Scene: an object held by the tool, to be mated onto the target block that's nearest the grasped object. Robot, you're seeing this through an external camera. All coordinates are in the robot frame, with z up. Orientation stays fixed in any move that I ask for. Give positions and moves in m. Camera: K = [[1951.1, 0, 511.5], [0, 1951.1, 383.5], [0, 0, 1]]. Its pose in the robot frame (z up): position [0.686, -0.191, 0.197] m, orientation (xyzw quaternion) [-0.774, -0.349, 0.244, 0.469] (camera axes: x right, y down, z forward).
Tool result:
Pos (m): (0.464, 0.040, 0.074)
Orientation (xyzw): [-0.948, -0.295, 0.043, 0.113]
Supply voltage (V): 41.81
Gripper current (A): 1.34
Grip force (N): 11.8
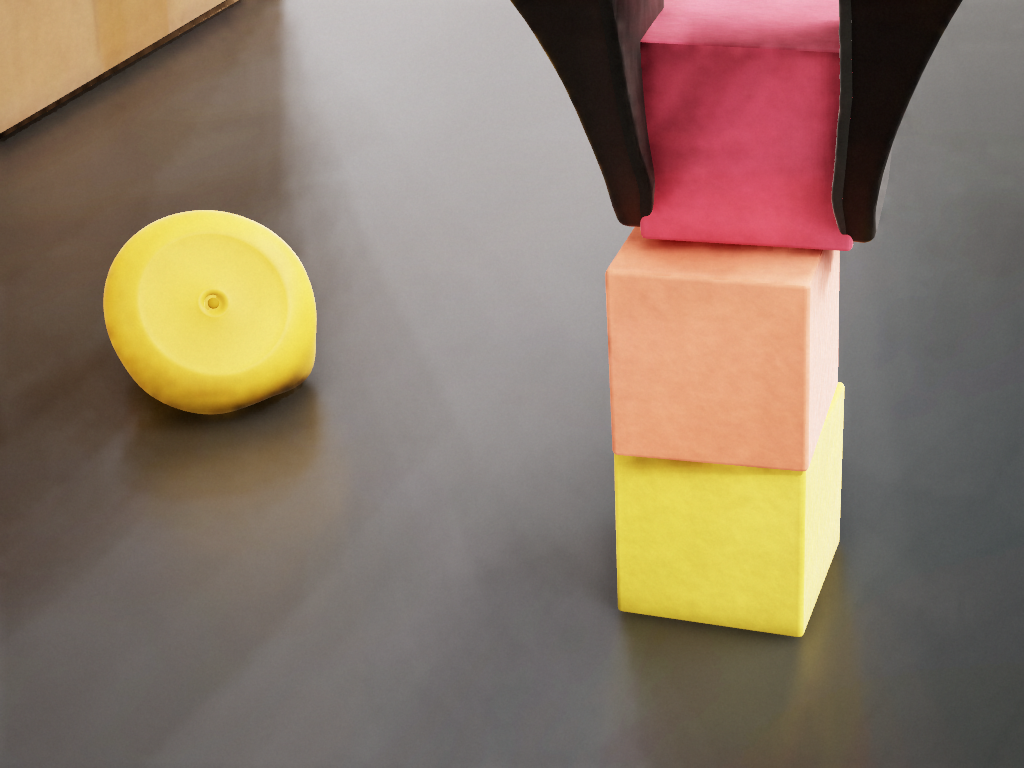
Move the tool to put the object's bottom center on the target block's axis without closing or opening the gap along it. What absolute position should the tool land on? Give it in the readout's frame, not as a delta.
(0.468, 0.028, 0.074)
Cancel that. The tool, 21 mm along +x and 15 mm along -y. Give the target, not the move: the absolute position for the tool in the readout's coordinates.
(0.485, 0.025, 0.074)
